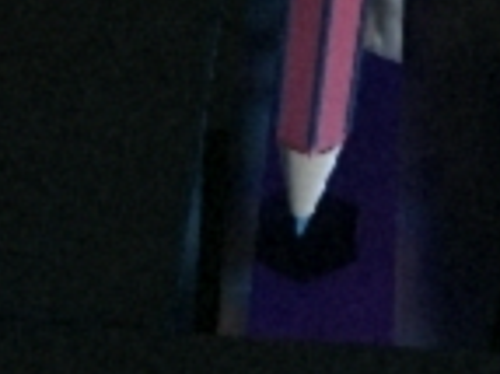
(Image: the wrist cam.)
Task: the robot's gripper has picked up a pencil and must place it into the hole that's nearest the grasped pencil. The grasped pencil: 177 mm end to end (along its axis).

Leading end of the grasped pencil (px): (298, 232)
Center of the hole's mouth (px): (303, 231)
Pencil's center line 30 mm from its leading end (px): (318, 61)
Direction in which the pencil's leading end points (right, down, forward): [-0.06, 0.45, 0.89]
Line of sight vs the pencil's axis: 27.6°
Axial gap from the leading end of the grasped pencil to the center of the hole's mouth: 0.9 mm
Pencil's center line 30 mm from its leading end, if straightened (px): (316, 25)
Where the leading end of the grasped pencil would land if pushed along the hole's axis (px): (298, 238)
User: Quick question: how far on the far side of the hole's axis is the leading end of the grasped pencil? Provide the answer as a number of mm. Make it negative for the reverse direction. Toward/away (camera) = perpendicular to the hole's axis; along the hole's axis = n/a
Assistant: -0.8
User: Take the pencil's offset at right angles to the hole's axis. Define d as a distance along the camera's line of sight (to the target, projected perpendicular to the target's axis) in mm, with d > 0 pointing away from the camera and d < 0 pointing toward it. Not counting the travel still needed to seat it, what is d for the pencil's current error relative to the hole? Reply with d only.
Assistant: -0.8
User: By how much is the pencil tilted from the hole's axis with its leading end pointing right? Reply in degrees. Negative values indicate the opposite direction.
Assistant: -0.7
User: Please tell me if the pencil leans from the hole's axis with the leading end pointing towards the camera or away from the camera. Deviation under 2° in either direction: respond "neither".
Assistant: Away
